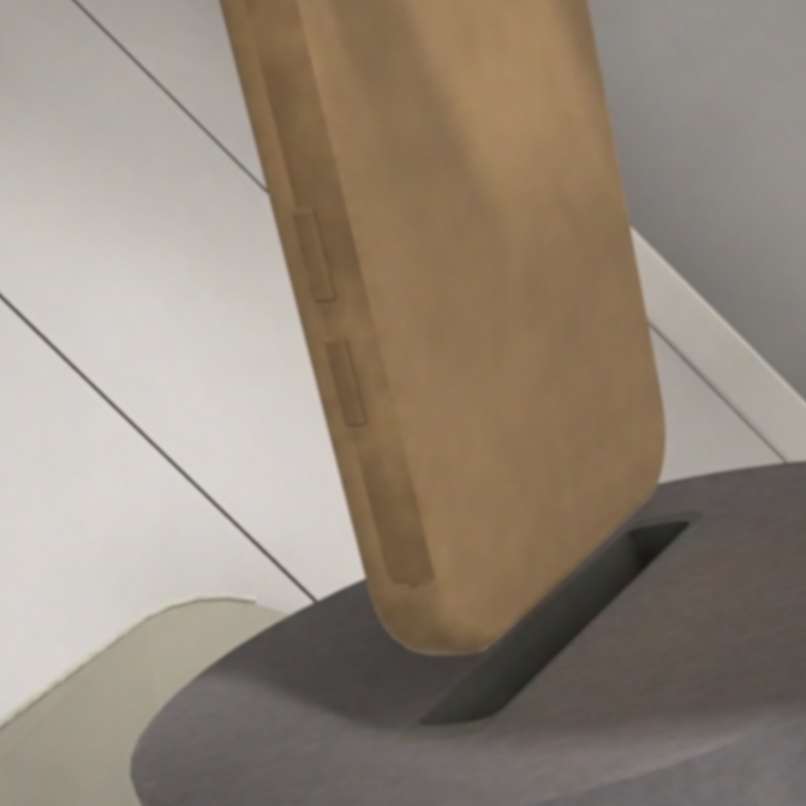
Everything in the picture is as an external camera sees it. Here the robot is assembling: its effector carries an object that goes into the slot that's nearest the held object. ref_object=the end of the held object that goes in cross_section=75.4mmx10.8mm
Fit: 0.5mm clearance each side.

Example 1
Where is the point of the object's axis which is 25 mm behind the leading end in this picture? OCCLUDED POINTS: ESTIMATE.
(513, 402)

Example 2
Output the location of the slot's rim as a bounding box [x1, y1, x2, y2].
[412, 518, 696, 728]

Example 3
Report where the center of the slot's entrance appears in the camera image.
(570, 612)

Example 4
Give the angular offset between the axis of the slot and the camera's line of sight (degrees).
73.6 deg

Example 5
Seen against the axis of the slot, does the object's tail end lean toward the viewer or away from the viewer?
toward

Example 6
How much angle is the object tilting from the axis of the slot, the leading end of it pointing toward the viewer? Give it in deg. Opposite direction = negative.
-4.4

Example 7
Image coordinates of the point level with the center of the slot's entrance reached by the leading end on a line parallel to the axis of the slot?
(566, 625)

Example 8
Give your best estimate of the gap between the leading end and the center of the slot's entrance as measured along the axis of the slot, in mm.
8.2 mm

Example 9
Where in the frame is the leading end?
(550, 572)

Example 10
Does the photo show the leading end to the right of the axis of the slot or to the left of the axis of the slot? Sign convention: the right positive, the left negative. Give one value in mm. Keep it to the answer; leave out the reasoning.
-1.1

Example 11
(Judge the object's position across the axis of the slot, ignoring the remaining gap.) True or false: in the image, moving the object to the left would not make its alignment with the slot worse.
False

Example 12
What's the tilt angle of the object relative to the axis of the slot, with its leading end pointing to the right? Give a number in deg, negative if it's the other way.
-4.2

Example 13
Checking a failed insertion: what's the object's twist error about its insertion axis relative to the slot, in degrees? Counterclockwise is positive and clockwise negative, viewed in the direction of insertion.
-1.6°

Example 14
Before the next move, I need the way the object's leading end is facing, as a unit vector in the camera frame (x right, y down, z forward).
[0.21, 0.92, 0.34]

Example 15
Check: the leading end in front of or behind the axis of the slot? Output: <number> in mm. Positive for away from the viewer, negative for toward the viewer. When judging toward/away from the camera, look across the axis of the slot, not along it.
-6.1

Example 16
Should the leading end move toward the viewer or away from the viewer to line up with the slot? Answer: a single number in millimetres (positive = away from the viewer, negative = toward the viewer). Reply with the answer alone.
6.1

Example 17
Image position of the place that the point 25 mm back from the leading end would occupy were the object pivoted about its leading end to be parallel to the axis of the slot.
(499, 403)

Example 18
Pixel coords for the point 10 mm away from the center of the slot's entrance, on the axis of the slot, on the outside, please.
(550, 547)
